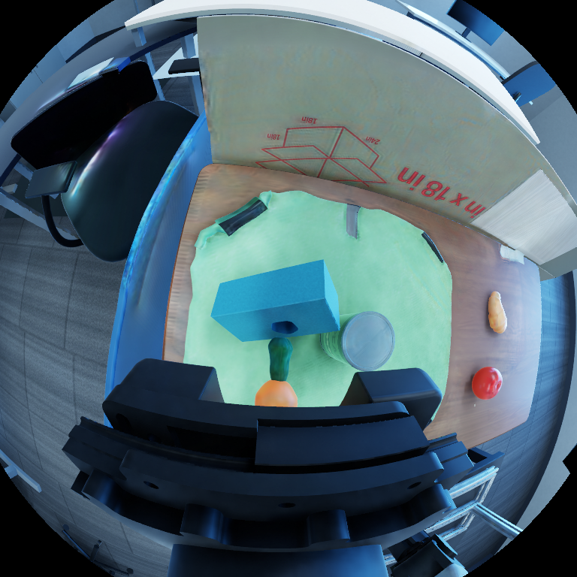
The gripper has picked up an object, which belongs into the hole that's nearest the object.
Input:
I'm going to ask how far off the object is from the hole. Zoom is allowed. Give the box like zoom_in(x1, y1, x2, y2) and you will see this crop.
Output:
zoom_in(220, 300, 370, 450)
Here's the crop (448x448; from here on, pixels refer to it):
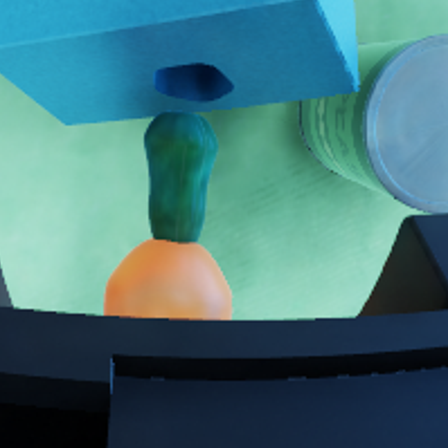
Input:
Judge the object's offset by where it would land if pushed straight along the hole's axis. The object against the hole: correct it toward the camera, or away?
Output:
toward the camera
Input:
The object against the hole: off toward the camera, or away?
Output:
away
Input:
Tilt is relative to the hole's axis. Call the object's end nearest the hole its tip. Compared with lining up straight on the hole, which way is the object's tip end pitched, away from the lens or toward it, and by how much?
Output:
Toward the lens, 18.4°
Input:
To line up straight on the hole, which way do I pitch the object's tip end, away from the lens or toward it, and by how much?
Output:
Away from the lens, 18.4°
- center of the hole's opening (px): [193, 83]
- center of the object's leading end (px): [181, 112]
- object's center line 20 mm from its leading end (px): [176, 197]
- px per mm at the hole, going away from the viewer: 2.0
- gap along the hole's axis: 5 mm
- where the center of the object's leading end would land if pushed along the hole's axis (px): [183, 94]
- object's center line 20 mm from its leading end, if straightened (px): [174, 193]
